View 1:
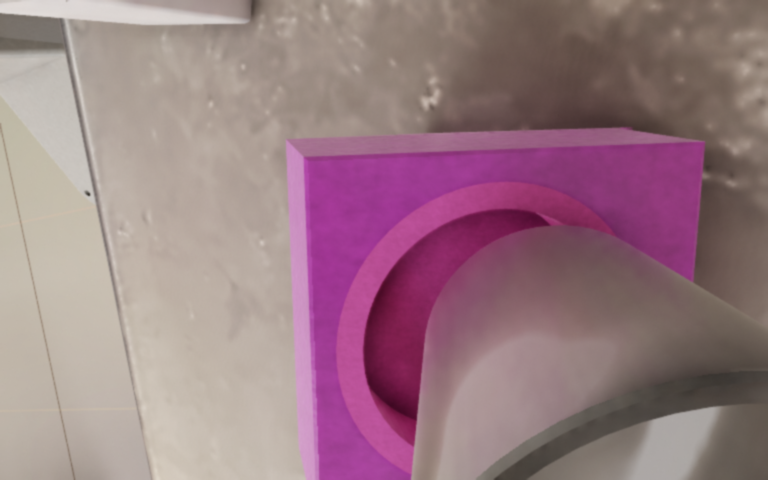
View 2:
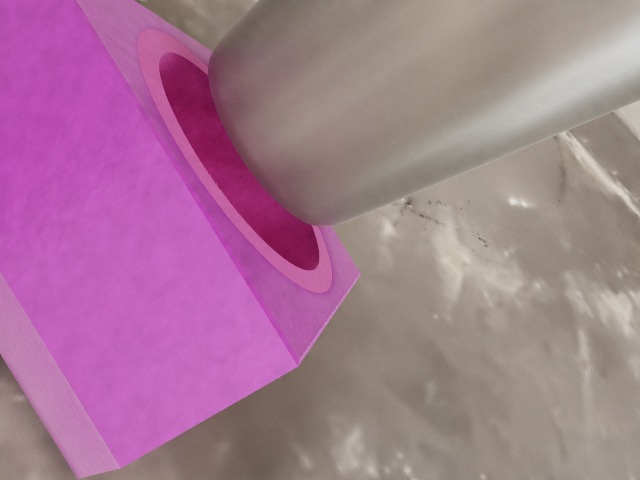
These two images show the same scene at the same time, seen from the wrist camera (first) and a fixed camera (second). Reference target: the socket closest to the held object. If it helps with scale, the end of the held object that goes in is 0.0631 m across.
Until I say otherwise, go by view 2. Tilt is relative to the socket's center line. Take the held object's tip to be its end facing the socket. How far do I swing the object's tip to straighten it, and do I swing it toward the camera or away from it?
13°, toward the camera
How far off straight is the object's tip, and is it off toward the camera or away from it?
13°, away from the camera
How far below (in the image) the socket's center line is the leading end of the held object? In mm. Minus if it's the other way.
-0.8
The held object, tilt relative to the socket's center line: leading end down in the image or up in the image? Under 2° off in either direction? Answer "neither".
neither
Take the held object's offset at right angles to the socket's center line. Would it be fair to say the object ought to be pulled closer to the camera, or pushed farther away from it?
pulled
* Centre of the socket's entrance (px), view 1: [495, 341]
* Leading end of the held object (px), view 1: [547, 339]
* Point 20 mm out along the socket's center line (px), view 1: [527, 372]
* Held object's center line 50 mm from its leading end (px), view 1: [606, 457]
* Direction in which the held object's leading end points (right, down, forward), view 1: [0.00, -0.29, 0.96]
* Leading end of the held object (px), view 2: [279, 137]
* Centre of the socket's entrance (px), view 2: [248, 162]
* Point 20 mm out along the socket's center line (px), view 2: [310, 120]
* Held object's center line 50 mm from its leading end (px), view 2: [436, 33]
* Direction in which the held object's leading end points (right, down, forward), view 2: [-0.80, 0.43, 0.42]
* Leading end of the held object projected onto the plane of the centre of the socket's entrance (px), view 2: [254, 155]
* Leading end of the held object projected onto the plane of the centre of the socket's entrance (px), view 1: [532, 326]
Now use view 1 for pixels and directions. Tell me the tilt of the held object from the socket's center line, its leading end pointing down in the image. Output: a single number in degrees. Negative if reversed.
-4
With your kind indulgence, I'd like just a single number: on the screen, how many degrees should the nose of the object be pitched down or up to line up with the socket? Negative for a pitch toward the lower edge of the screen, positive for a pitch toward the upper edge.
-4°
